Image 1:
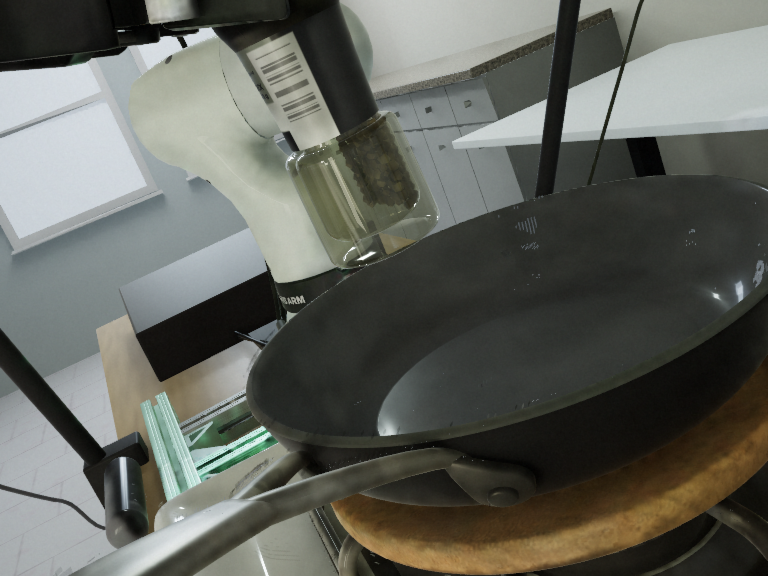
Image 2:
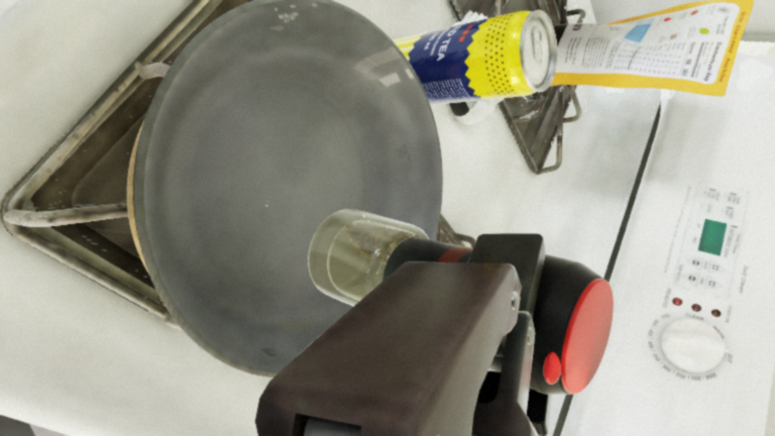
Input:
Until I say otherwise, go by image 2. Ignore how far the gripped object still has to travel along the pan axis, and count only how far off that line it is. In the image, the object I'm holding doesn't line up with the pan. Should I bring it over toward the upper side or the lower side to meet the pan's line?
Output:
upper

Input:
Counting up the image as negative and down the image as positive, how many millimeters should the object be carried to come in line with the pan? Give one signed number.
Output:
-29.1 mm

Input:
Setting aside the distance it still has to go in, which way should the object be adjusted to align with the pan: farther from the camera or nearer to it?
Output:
Farther

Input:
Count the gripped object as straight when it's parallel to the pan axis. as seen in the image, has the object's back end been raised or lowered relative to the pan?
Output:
it's been lowered.
